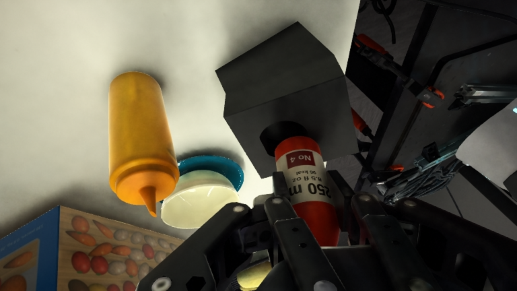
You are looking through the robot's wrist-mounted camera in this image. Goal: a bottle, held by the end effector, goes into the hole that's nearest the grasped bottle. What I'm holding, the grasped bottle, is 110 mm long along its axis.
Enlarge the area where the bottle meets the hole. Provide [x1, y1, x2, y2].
[180, 100, 360, 280]
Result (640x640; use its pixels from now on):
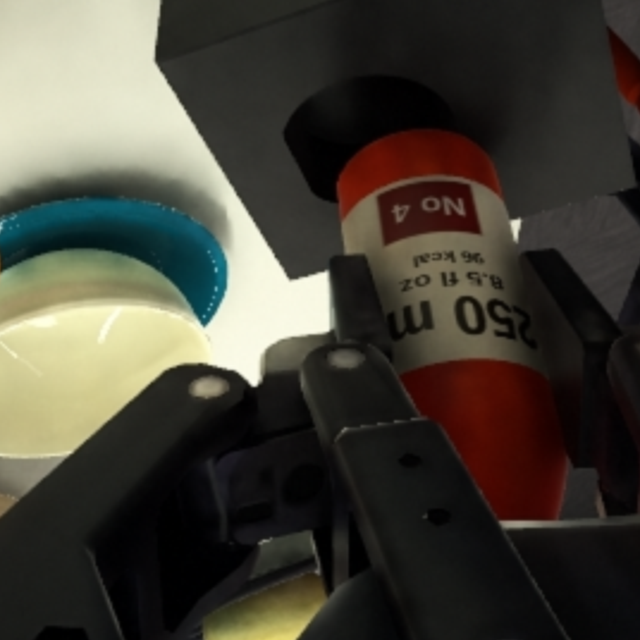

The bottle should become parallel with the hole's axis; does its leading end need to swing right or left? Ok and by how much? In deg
Right, 1 degree

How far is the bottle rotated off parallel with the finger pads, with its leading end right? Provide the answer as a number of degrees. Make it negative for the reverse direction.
-1

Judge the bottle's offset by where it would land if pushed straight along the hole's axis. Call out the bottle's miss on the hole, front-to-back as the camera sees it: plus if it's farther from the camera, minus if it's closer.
+8.2 mm

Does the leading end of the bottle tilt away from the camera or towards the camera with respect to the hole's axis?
Towards

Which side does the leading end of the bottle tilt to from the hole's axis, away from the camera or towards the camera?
Towards

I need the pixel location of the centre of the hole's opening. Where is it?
(369, 144)

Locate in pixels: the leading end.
(412, 177)

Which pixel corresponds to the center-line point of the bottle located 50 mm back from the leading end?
(455, 394)

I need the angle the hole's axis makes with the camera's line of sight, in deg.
43 degrees

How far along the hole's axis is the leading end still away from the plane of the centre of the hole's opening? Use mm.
3.1 mm

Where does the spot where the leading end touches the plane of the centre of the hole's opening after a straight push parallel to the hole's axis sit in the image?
(410, 167)

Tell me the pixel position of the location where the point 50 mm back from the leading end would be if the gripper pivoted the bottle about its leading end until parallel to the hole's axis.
(451, 386)

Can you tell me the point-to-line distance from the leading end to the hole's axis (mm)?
11.3 mm
